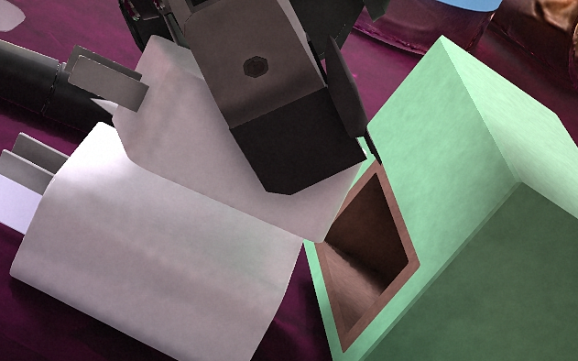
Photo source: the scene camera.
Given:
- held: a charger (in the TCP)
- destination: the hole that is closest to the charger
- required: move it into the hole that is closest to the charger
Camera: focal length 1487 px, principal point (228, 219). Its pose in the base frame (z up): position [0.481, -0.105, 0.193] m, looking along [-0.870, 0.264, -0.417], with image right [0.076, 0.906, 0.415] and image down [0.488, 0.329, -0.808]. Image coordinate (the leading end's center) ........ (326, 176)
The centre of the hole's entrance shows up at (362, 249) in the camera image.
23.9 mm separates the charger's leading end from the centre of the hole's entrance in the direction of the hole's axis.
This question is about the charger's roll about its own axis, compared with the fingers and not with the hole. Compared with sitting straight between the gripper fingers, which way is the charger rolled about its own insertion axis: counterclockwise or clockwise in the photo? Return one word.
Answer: counterclockwise
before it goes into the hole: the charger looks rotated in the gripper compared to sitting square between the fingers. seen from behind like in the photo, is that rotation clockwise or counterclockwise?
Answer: counterclockwise
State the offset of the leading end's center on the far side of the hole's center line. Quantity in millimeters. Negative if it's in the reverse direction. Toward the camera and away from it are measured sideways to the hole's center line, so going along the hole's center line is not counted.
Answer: -14.6
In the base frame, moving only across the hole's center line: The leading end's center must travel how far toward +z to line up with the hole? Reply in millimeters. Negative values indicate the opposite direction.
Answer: -14.0
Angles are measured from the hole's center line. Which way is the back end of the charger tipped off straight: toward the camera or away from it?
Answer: The back end is tipped away from the camera.
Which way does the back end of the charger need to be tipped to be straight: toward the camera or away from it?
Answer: The back end needs to be tipped toward the camera.
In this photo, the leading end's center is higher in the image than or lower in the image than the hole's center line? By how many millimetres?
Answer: higher, 9.9 mm
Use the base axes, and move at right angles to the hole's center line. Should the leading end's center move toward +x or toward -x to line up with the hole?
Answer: -x
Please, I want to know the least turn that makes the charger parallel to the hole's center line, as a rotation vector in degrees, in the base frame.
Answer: [-8, 0, 1]
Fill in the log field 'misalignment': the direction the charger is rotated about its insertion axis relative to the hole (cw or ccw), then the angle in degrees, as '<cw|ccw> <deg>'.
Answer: ccw 13
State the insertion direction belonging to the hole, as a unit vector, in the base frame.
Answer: [0.00, 0.98, -0.20]
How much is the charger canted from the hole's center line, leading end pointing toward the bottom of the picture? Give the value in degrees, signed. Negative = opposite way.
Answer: -8
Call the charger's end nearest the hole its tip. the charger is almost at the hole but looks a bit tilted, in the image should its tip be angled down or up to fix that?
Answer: its tip should be angled down.
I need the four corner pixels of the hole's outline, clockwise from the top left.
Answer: (376, 171), (409, 262), (346, 333), (320, 237)
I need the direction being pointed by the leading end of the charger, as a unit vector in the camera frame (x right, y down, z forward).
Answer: [0.88, 0.38, 0.28]
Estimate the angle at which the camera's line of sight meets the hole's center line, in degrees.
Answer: 65°
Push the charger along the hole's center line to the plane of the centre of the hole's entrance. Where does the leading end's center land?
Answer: (407, 227)
